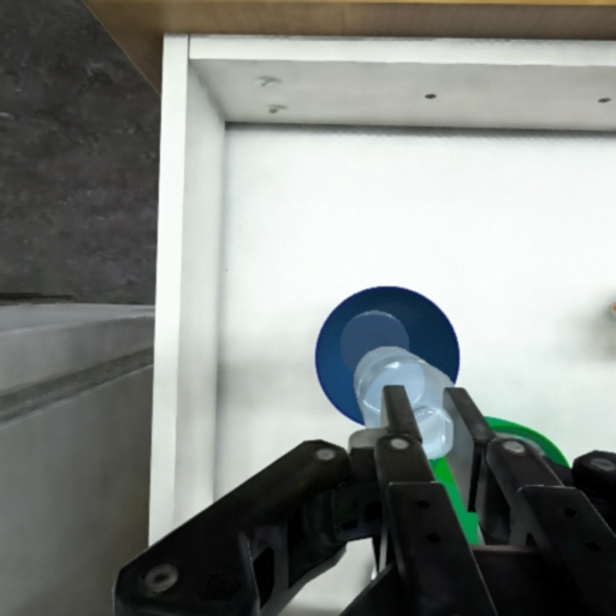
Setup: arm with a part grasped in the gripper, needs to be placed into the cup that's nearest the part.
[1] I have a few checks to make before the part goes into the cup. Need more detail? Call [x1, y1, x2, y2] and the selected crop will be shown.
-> [210, 230, 520, 540]
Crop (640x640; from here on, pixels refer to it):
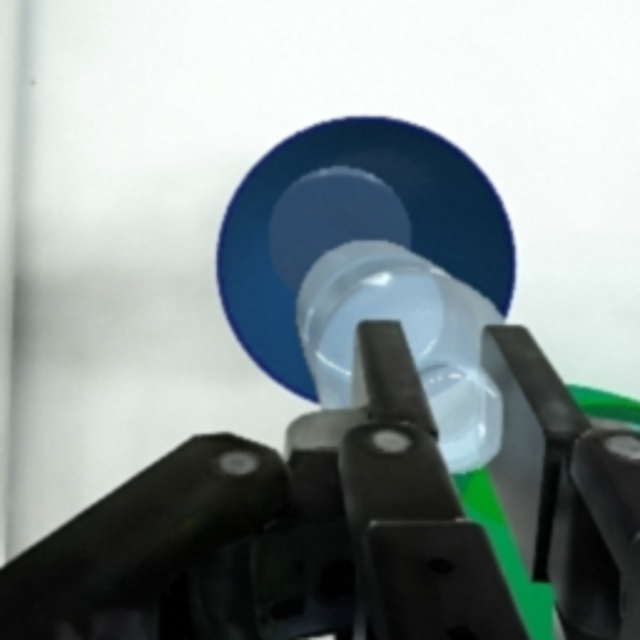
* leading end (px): [369, 312]
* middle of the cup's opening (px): [365, 264]
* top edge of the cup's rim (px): [366, 120]
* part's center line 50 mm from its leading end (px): [394, 345]
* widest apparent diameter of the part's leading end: 148 px
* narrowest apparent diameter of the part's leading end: 145 px
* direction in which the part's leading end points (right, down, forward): [0.05, 0.00, 1.00]
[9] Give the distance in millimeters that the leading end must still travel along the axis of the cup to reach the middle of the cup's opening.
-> Hard to tell from nearly end-on: about 0 to 21 mm. A side view would help.
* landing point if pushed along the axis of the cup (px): [368, 310]
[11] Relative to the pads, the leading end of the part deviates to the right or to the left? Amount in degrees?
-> right, 1°
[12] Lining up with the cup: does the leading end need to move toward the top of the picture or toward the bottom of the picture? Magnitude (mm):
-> up, 12 mm
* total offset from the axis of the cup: 12 mm
